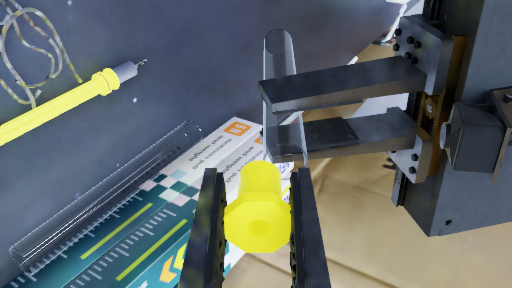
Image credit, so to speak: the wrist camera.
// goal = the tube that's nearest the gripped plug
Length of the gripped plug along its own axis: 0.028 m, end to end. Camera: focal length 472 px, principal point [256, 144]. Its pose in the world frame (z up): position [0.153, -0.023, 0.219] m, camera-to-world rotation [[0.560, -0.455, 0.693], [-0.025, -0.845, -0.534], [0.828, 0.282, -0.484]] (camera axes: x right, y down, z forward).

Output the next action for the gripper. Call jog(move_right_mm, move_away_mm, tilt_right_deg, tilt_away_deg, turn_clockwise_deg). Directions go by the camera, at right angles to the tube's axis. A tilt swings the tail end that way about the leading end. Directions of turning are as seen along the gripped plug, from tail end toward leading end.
jog(10.2, 5.2, 0, -1, 0)
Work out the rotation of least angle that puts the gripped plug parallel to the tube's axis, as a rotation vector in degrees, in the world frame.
[-1, 0, -1]
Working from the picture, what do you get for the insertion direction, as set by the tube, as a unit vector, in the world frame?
[0.84, 0.00, -0.55]
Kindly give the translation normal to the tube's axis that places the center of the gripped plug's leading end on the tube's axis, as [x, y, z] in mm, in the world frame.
[5.6, -5.0, 8.6]
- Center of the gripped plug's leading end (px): [260, 176]
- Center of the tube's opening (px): [285, 162]
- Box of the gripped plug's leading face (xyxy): [239, 159, 281, 192]
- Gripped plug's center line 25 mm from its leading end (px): [259, 221]
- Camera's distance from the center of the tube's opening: 19.8 cm
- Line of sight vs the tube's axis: 35 degrees
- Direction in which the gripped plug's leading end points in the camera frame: [0.02, -0.55, 0.83]
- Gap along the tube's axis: 16.7 mm
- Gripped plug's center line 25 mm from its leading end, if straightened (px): [259, 220]
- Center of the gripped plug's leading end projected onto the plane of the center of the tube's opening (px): [260, 152]
